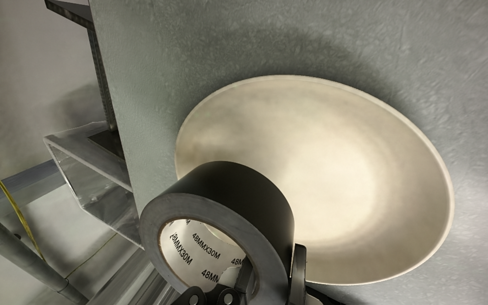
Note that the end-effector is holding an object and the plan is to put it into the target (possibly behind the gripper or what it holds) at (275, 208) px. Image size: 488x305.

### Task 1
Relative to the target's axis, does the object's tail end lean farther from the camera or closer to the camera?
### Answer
Closer
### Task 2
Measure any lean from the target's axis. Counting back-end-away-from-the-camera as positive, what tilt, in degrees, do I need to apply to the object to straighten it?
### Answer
10.0 degrees
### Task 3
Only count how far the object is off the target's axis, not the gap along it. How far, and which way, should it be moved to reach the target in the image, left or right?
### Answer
36 mm right
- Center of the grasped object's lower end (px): [231, 216]
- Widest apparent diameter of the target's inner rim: 280 px
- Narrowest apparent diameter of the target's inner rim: 192 px
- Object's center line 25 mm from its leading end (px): [220, 236]
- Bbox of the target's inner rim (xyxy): [176, 79, 447, 283]
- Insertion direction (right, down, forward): [0.38, -0.49, 0.78]
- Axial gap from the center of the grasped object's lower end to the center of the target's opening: 27 mm
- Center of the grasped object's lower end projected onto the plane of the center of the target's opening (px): [242, 197]
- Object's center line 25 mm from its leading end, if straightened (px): [219, 238]
